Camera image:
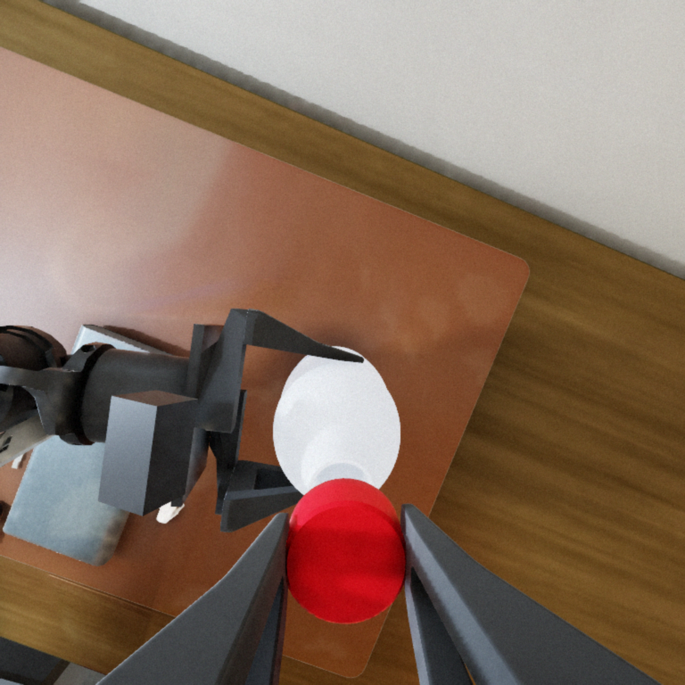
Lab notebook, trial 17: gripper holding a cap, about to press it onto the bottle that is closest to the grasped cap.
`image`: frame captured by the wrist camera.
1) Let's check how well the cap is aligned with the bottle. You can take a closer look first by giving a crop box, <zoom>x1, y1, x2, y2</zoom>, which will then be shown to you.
<zoom>230, 440, 470, 680</zoom>
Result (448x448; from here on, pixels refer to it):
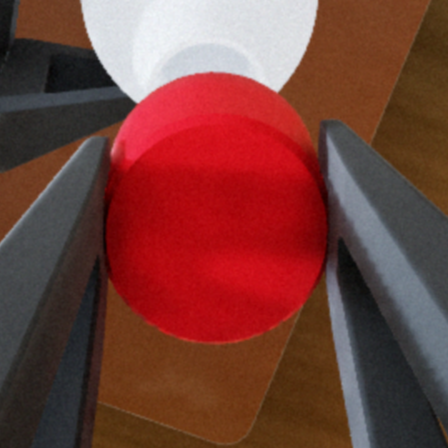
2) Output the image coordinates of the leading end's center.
(213, 173)
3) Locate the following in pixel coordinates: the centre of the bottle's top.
(207, 98)
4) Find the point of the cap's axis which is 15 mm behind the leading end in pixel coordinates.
(216, 231)
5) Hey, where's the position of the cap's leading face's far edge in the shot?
(220, 275)
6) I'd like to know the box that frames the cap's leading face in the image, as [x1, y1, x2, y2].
[108, 70, 316, 275]
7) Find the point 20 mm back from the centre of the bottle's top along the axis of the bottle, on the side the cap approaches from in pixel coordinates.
(211, 146)
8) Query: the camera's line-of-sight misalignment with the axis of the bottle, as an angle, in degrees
22°
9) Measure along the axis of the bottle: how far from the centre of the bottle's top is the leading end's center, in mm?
35.4 mm
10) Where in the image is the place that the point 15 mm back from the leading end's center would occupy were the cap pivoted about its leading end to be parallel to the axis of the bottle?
(217, 232)
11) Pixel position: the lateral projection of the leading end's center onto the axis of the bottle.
(214, 194)
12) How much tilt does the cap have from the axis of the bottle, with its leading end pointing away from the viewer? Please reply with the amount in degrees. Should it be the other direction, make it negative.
0
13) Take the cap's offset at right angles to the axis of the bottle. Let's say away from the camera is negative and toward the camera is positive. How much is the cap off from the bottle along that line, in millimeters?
+3.1 mm
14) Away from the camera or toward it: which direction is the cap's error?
Toward the camera.
